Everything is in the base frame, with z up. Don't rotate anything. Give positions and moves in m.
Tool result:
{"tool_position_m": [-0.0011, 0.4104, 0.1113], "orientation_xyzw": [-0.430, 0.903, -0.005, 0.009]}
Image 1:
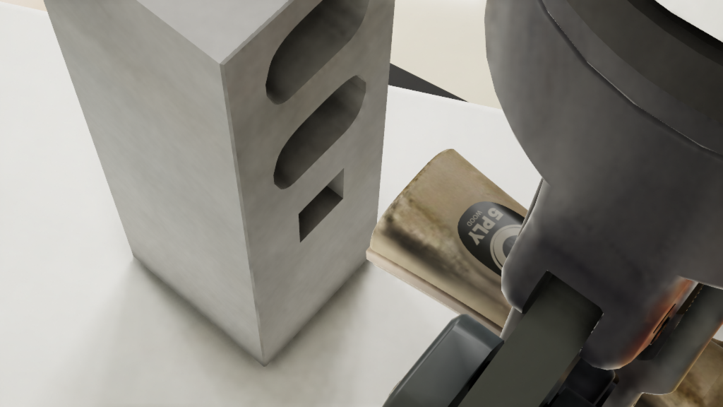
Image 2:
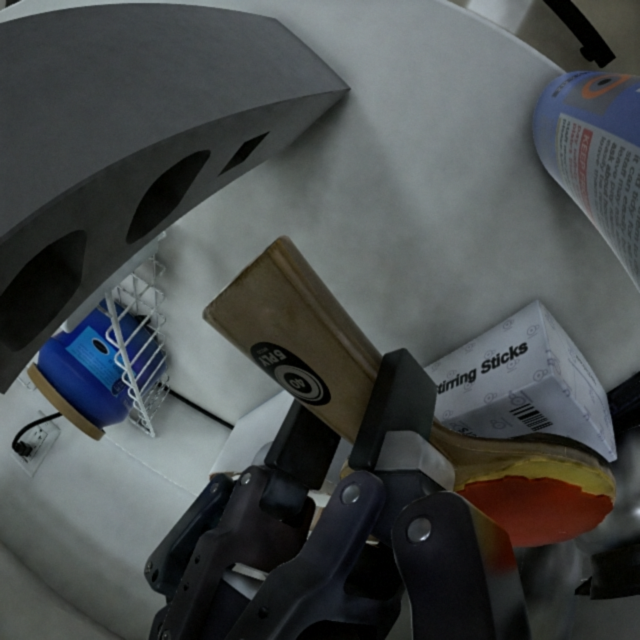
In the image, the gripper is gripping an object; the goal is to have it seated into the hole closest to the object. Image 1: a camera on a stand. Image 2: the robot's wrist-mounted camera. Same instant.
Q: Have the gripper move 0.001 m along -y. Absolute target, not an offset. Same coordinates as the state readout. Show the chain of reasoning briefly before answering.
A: Now at [-0.0011, 0.4104, 0.1113]
Move by [0.0000, -0.0010, 0.0000]
x: -0.0011 + 0.0000 = -0.0011
y: 0.4104 - 0.0010 = 0.4094
z: 0.1113 + 0.0000 = 0.1113
So: [-0.0011, 0.4094, 0.1113]
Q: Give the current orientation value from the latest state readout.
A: [-0.430, 0.903, -0.005, 0.009]
